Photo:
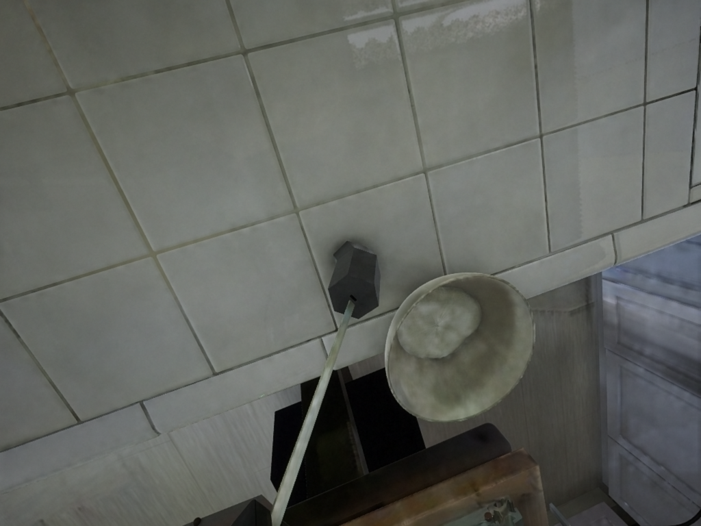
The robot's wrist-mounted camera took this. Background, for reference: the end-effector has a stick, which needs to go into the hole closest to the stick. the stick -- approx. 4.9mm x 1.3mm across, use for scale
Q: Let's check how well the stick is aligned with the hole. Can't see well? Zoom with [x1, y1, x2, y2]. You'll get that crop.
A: [300, 260, 400, 360]
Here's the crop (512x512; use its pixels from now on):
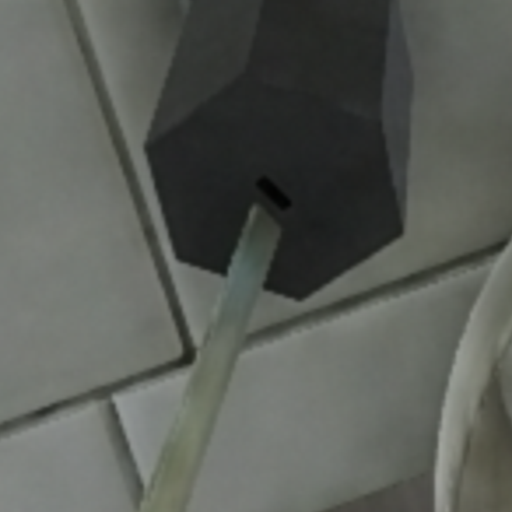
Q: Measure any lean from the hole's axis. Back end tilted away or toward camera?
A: away
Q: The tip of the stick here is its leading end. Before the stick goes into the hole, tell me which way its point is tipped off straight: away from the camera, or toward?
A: Toward
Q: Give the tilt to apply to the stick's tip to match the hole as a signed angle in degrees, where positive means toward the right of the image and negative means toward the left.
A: -5°
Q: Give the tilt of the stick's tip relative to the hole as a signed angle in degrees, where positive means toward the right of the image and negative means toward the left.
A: +5°
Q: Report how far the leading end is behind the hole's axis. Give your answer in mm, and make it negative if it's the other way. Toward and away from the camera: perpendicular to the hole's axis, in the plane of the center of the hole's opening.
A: +1.8
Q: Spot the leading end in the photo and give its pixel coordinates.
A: (266, 218)
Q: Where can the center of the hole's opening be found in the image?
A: (273, 193)
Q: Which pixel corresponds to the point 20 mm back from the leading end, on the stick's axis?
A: (231, 318)
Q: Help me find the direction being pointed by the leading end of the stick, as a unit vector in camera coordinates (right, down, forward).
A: [0.21, -0.48, 0.85]
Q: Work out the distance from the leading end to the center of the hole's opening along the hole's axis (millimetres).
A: 3.3
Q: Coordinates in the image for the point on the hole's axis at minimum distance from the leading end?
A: (271, 207)
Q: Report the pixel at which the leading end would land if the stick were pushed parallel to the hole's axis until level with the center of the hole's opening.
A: (269, 204)
